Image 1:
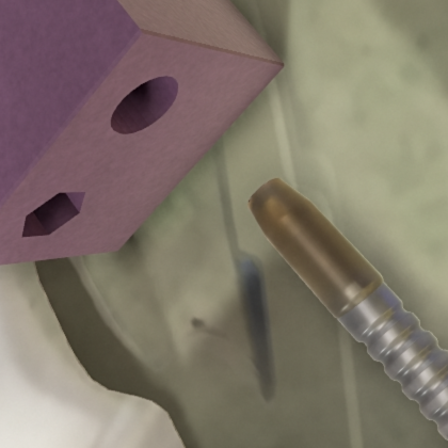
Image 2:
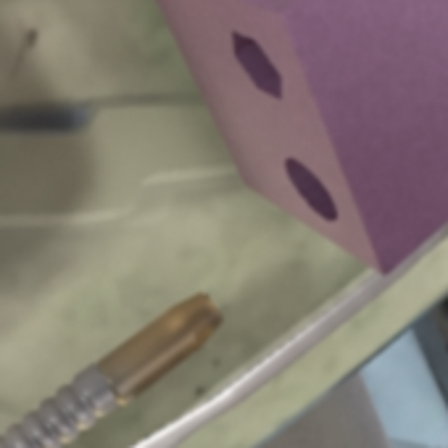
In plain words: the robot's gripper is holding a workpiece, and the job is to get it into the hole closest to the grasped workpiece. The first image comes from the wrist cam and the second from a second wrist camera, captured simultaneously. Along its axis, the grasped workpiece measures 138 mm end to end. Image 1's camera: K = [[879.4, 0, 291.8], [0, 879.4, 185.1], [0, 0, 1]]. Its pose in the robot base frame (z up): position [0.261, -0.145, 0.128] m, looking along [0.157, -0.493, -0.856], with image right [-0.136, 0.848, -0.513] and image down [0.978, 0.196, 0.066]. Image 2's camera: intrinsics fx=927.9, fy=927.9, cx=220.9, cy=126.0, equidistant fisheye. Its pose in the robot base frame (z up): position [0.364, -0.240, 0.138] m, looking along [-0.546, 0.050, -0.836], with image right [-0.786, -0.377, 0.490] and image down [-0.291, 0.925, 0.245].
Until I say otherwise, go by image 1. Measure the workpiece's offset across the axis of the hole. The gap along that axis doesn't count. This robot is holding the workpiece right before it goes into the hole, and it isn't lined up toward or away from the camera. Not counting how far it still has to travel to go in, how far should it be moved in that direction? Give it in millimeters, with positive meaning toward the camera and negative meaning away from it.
-3 mm
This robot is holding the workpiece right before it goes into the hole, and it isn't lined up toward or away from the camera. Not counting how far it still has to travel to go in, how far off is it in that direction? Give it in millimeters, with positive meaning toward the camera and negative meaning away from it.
+3 mm
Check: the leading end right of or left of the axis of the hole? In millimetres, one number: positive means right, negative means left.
6
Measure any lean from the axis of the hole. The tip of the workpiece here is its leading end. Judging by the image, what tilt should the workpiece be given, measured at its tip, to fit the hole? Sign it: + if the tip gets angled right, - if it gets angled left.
4°
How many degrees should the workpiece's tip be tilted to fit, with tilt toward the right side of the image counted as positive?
4°
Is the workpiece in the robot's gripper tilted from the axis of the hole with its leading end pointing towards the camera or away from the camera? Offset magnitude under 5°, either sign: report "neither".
neither
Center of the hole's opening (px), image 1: (145, 105)
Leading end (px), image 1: (262, 190)
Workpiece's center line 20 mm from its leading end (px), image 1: (361, 299)
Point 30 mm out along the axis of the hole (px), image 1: (266, 262)
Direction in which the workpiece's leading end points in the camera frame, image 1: [-0.65, -0.71, 0.27]
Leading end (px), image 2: (213, 304)
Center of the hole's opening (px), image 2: (310, 189)
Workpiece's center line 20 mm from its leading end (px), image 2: (110, 385)
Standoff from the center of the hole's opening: 22 mm
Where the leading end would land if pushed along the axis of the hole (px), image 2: (322, 217)
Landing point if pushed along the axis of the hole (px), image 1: (170, 76)
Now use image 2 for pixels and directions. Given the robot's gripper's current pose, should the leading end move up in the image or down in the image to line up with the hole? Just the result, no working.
Up
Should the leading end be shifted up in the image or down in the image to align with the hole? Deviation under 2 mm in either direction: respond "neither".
Up
